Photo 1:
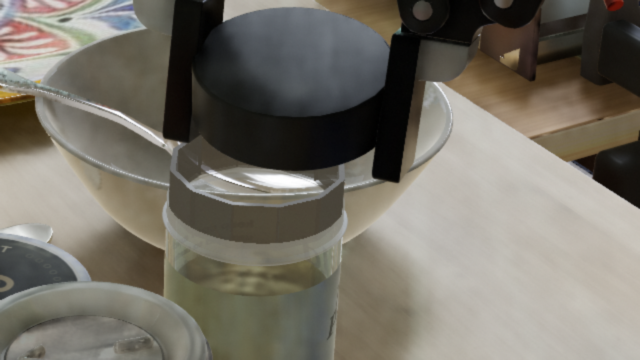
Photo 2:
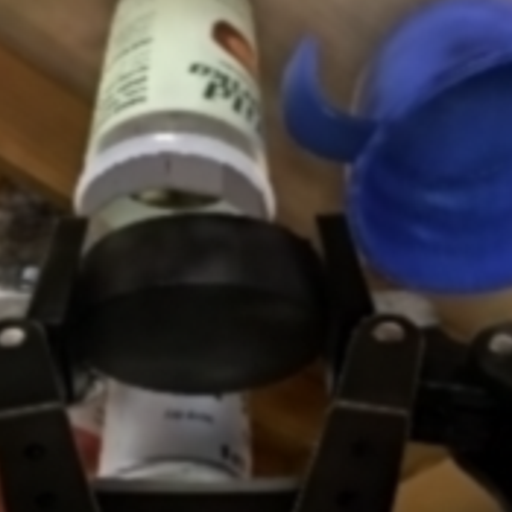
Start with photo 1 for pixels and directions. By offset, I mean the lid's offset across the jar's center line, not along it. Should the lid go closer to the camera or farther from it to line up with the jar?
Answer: Closer
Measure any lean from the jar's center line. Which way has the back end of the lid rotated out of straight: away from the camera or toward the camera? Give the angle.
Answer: Toward the camera, 9°
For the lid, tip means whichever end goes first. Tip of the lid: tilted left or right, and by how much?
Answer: Right by 2°
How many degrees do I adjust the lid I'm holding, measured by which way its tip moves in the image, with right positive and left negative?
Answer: -2°
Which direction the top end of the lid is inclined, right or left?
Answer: It is inclined to the left.
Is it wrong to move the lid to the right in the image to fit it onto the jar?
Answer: Yes
